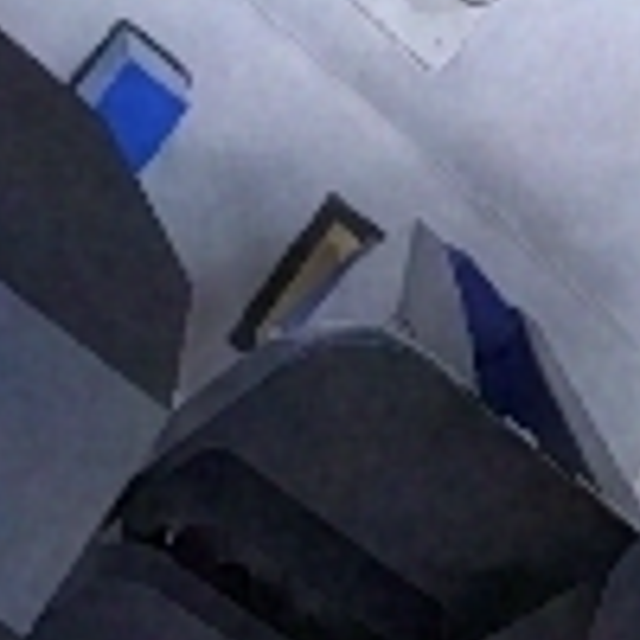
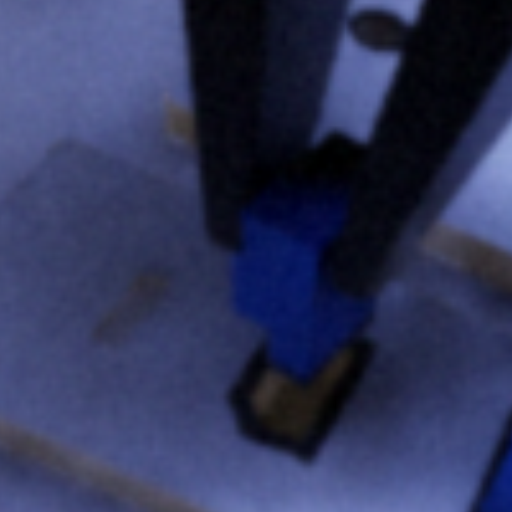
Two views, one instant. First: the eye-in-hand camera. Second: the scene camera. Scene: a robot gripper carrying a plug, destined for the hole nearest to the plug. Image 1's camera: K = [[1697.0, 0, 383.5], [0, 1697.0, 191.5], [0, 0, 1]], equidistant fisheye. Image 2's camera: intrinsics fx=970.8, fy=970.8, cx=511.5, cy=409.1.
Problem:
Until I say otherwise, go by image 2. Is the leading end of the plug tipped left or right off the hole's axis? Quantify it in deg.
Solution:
1.6° right
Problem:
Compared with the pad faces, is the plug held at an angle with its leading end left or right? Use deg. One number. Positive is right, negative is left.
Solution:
0.2
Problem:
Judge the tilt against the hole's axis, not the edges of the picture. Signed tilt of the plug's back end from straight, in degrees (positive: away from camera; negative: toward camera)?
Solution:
+9.5°
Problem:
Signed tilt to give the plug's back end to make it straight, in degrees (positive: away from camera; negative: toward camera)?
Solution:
-9.5°
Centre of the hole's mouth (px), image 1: [321, 300]
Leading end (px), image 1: [341, 302]
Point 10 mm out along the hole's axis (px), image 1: [351, 305]
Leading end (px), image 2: [316, 341]
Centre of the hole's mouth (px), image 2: [301, 381]
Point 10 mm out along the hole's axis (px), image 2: [305, 342]
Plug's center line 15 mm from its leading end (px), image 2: [322, 260]
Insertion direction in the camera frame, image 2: [-0.23, 0.51, 0.83]
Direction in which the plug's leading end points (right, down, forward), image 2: [-0.20, 0.65, 0.73]
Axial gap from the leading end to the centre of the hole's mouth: 10.5 mm
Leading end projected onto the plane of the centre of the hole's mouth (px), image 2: [312, 381]
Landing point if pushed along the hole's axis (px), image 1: [310, 297]
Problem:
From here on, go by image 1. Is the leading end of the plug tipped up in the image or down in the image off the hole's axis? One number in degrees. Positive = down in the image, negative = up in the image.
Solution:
-9.7
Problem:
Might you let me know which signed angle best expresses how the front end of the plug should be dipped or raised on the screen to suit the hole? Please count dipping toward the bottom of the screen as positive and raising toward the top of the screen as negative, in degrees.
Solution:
+9.7°
